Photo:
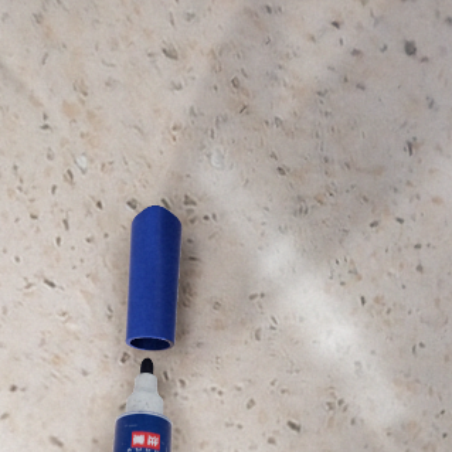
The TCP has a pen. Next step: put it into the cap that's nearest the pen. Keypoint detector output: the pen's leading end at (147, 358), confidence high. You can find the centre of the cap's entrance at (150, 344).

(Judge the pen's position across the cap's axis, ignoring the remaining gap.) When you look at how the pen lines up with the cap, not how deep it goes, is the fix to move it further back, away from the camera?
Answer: No
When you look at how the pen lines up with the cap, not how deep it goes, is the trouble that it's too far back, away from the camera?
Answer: Yes
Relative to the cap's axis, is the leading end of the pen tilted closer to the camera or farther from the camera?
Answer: farther
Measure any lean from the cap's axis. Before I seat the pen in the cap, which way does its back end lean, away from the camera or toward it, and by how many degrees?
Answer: Toward the camera, by 23 degrees.
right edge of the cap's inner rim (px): (169, 345)
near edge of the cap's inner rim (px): (150, 337)
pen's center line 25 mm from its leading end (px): (143, 427)
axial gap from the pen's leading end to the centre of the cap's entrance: 2.7 mm
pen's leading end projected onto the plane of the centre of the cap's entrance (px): (147, 350)
